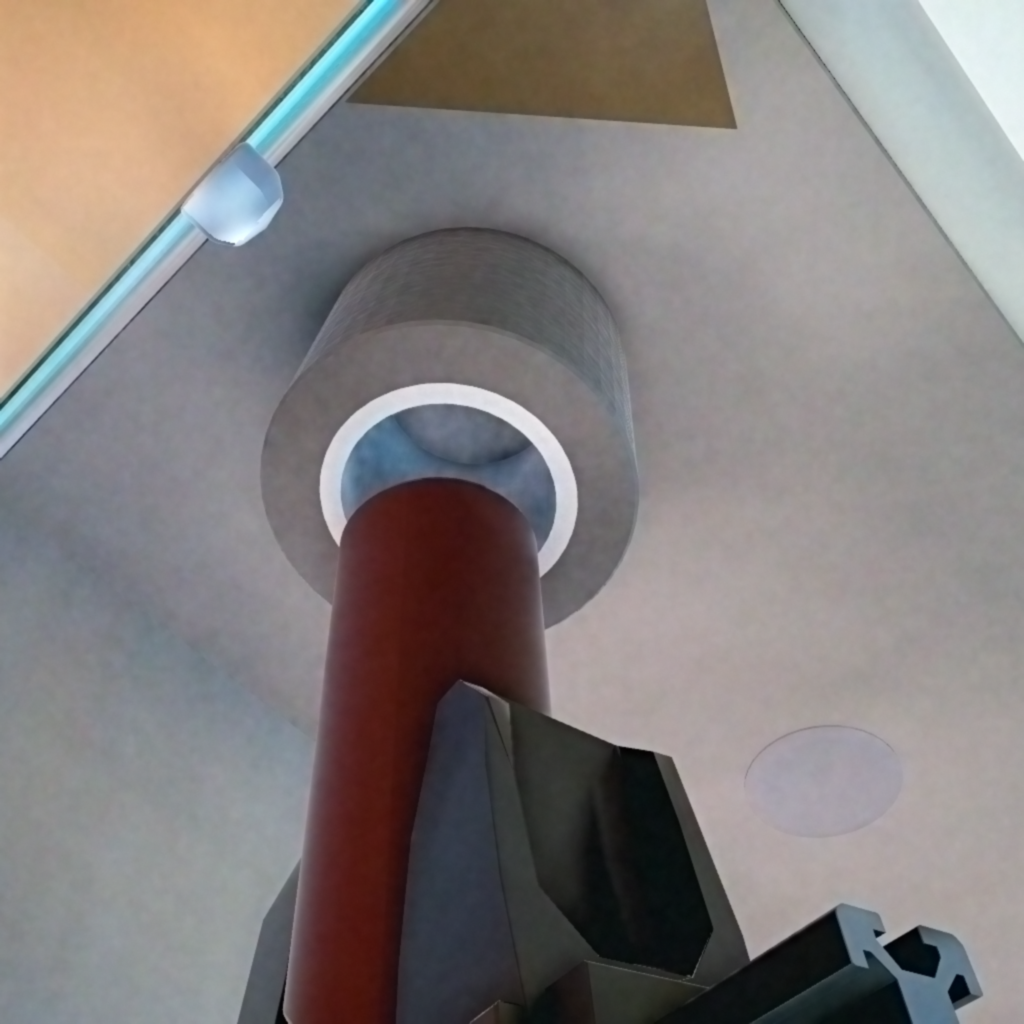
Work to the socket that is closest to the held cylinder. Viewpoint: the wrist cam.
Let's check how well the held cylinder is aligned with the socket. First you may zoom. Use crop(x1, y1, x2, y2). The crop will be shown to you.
crop(240, 290, 720, 770)
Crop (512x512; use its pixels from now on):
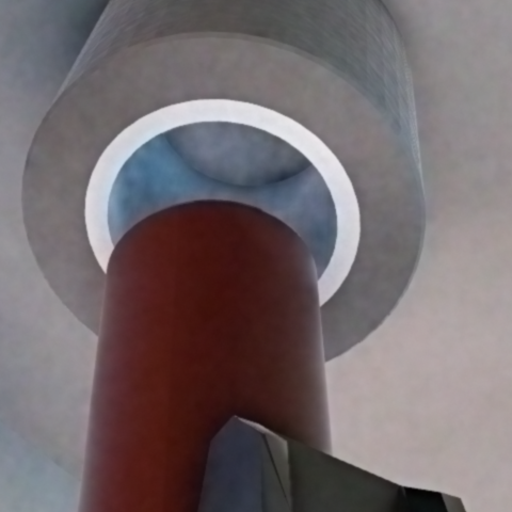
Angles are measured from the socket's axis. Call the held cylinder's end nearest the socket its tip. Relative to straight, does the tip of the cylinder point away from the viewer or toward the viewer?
toward
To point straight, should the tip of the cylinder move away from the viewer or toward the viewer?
away
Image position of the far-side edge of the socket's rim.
(203, 317)
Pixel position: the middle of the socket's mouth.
(222, 225)
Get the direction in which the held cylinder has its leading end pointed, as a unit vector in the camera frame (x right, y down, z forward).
[-0.04, -0.65, 0.76]
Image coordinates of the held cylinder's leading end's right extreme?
(314, 289)
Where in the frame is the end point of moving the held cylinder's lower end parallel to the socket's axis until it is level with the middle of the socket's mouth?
(218, 249)
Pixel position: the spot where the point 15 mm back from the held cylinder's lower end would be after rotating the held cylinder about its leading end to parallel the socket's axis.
(197, 348)
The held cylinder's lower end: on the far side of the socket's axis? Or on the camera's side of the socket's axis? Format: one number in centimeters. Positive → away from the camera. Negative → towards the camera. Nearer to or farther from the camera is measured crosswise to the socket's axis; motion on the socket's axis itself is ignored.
+0.38
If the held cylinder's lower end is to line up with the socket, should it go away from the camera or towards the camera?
towards
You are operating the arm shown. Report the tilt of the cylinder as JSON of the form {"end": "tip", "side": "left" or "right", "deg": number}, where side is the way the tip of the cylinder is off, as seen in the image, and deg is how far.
{"end": "tip", "side": "left", "deg": 7}
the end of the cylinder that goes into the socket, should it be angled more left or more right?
right
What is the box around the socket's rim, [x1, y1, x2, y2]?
[107, 121, 337, 319]
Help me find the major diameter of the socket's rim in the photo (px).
231
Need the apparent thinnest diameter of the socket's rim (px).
196
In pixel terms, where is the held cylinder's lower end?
(212, 278)
